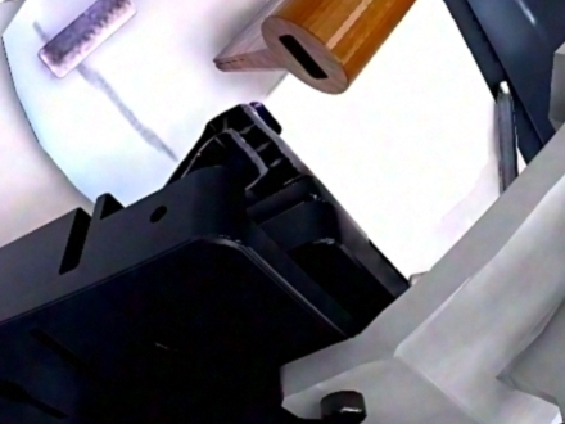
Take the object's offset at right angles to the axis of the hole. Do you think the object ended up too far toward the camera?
No

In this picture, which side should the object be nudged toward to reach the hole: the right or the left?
It should be nudged toward the left.

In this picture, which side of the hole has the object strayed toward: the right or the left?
It has strayed toward the right.
